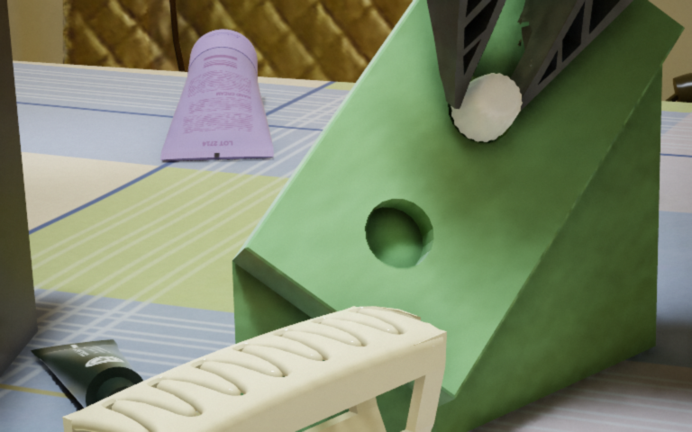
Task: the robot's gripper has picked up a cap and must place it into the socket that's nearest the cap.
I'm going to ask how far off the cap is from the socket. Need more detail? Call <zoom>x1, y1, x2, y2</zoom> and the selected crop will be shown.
<zoom>390, 50, 550, 210</zoom>
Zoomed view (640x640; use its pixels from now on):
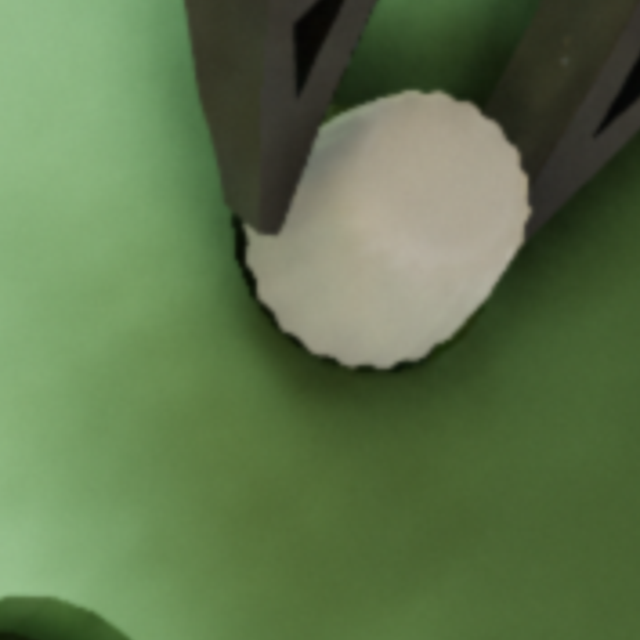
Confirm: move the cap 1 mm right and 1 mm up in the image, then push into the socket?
Yes. It's already straight, so go ahead.
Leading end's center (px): (361, 248)
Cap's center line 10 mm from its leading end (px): (418, 201)
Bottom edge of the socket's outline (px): (367, 372)
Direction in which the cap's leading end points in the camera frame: [-0.28, 0.23, 0.93]
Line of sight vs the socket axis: 27°
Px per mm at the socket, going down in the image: 15.3
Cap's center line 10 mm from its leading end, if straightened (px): (418, 199)
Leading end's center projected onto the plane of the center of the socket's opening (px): (350, 258)
